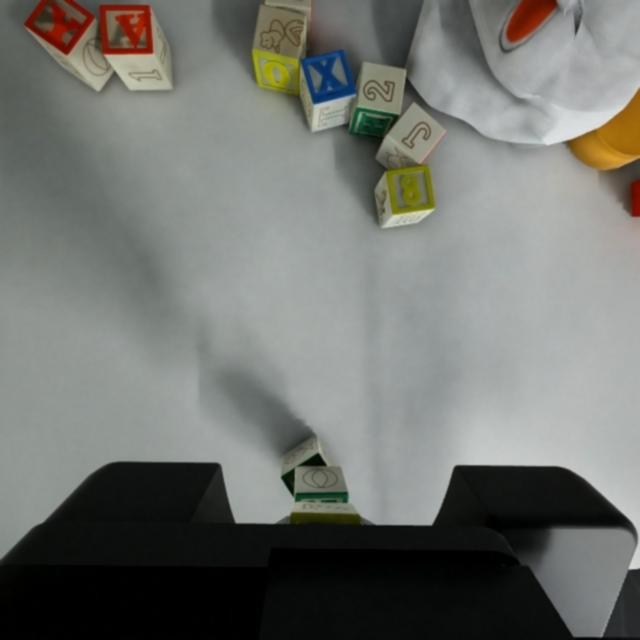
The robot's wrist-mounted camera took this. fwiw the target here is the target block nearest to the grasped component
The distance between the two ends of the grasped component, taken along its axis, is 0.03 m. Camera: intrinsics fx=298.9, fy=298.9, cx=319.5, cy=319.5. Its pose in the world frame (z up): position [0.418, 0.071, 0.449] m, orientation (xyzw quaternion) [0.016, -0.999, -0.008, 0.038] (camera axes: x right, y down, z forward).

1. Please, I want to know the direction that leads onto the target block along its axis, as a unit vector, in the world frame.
[0.00, 0.00, -1.00]

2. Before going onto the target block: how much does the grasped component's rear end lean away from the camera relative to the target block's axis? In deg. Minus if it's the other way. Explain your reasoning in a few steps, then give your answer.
If it were straight, the grasped component would be seen about 37° from end-on
It's seen about 12° from end-on
Its rear end leans 37 - 12 = 25° towards the camera, so its leading end points away from the camera
Answer: -25

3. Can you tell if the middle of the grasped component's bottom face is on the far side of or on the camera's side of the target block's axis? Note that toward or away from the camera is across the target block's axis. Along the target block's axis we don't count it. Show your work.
Leading end at (323, 537), target block at (321, 519)
Gap along the axis ≈ 18.7 mm
Pushed straight on, it lands at (320, 512)
Its miss has a component of 7.4 px towards the camera
Scale that way ≈ 1.78 px/mm
Offset = 7.4 / 1.78 = 4.2 mm
Answer: Camera's side

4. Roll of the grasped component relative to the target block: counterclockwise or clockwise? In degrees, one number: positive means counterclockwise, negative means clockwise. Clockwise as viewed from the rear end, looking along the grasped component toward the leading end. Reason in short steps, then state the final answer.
Across its leading end, its midline runs from (292, 536) to (353, 538)
Matched to the target block, that would run from (292, 537) to (353, 537)
So it's rolled about 1° clockwise
Answer: -1

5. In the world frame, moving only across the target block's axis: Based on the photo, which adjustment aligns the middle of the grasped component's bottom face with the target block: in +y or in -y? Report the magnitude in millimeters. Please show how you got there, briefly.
Move right ≈ 0.1 mm, along [-0.99, -0.15, 0.00]
Move away from the camera ≈ 4.2 mm, along [-0.15, 0.99, 0.00]
y: 0.1 × -0.15 + 4.2 × 0.99 = 4.1 mm
Answer: 4.1 mm +y

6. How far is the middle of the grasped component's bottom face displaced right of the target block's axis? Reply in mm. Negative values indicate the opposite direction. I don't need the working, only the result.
-0.1
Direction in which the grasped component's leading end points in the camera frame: [-0.01, 0.40, 0.91]
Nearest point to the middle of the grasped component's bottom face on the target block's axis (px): (324, 545)
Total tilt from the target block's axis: 25 degrees
